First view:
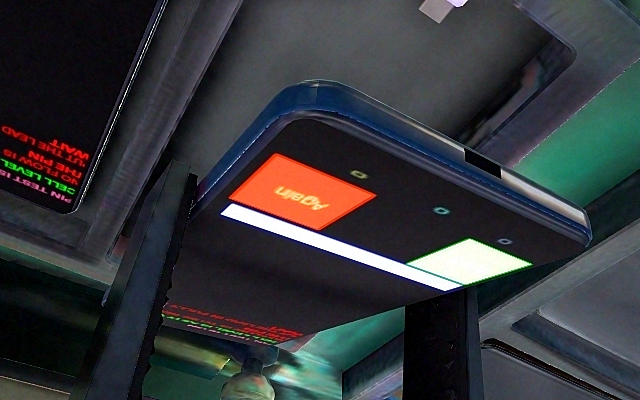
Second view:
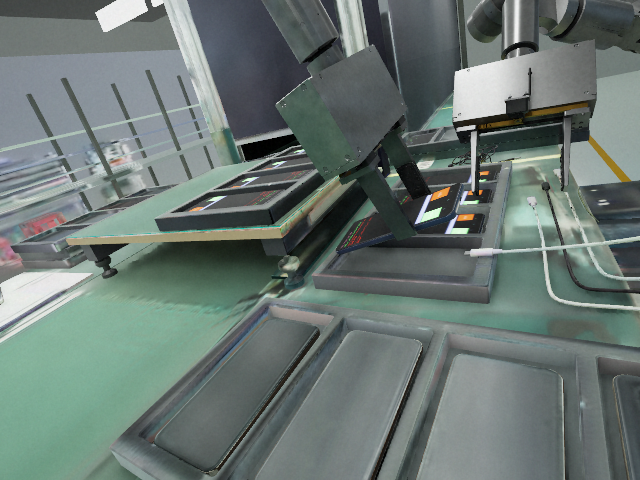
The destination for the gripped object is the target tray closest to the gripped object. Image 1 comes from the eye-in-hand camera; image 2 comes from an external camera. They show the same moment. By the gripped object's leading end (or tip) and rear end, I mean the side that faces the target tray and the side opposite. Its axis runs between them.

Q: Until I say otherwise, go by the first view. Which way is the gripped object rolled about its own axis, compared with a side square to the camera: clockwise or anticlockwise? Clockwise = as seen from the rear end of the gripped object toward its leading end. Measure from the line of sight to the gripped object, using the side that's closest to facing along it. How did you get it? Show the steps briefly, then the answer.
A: Across its leading end, its midline runs from [161, 225] to [372, 291]
Square to the camera, that would run from [158, 244] to [393, 278]
So it's rolled about 24° clockwise
Final answer: Clockwise
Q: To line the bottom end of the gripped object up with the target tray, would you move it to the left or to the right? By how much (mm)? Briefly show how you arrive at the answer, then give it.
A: Leading end at [277, 261], target tray at [295, 178]
Gap along the axis ≈ 39.6 mm
Pushed straight in, it lands at [288, 178]
Its miss has a component of 6.5 px to the left
Scale that way ≈ 2.77 px/mm
Offset = 6.5 / 2.77 = 2.3 mm
Final answer: Right, 2.3 mm
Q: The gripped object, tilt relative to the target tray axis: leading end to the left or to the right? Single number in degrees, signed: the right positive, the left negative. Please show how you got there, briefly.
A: Leading end at [277, 261]
10 mm back along its center line: [272, 293]
If it were straight, that would be at [273, 288]
The difference has a component of 0.8 px to the left
At about 3.45 px/mm, that's 0.8 / 3.45 = 0.2 mm
Its rear end leans asin(0.2 / 10) = 1° that way, so its leading end points to the right
Final answer: 1
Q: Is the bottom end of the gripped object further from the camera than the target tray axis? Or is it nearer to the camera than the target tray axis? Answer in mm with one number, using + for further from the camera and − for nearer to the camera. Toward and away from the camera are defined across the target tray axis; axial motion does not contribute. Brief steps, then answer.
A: The first view: leading end at [277, 261], target tray at [295, 178]
The second view: leading end at [397, 224], target tray at [403, 253]
Let g be the gap along the axis, d the offset away from the first view's camera, and s the offset to the right in the first view
s ≈ -2.4 mm
In the first view it looks 25.8 mm out along the axis: 0.64 g + 0.77 d + 0.01 s = 25.8
In the second view it looks 36.1 mm out along the axis: 0.88 g - 0.03 d - 0.47 s = 36.1
Solving: g = 39.8 mm, d = 0.5 mm
Final answer: 0.5
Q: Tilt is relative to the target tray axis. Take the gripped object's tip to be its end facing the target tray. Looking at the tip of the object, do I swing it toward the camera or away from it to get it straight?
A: Away
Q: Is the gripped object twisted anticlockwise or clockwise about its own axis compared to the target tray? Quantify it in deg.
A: Clockwise, 1 degree
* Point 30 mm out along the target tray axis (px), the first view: [288, 238]
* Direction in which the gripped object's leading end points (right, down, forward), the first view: [0.10, -0.87, 0.48]
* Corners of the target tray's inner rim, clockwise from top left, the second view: [354, 237], [483, 236], [473, 276], [326, 269]
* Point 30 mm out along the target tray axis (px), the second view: [399, 231]
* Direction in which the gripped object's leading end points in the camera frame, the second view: [0.55, 0.78, 0.29]
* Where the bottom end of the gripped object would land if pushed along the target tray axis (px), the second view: [402, 252]
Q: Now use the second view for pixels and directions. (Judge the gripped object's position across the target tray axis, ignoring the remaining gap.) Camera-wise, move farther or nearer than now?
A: Nearer
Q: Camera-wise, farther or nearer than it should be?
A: Farther
